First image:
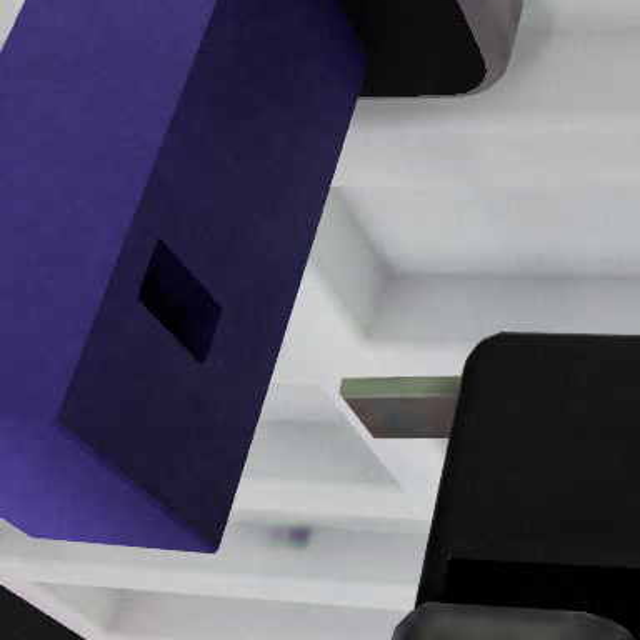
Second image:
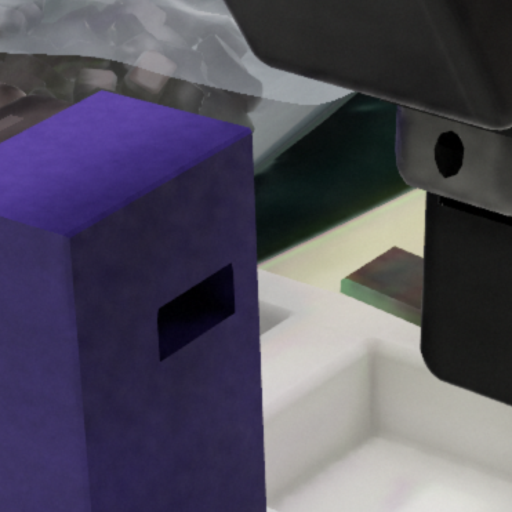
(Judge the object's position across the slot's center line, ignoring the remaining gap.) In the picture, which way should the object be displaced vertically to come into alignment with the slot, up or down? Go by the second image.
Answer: Down
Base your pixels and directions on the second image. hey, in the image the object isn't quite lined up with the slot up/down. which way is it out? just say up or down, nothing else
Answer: up
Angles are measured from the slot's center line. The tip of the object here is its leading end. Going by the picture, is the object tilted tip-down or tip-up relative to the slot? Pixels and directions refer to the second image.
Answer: tip-up
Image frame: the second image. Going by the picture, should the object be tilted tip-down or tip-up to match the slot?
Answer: tip-down
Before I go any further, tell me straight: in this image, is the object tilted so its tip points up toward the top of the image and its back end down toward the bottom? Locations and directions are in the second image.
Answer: Yes
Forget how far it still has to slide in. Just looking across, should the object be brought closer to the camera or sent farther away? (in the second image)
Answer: farther away
